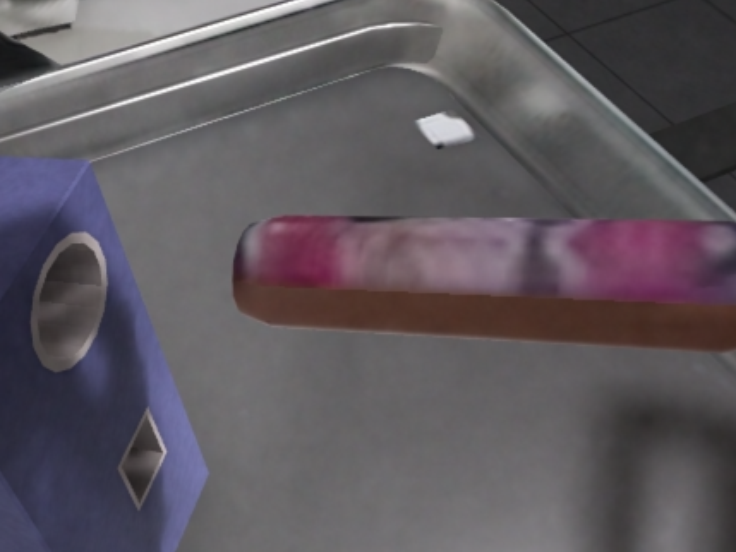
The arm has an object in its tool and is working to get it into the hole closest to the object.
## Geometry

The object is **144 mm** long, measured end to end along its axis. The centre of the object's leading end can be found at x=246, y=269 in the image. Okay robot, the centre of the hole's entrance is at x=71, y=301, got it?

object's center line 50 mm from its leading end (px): x=648, y=283
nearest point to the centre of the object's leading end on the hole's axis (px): x=232, y=320
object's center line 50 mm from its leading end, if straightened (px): x=646, y=305
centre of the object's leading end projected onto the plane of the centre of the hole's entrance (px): x=86, y=254
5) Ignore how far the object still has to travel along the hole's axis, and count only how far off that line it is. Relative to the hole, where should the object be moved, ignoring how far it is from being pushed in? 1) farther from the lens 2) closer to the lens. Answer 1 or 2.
2
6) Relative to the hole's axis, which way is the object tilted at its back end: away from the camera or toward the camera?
away
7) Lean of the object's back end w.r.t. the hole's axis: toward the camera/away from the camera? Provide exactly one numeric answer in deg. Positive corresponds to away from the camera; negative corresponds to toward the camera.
2
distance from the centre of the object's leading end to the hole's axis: 7.7 mm
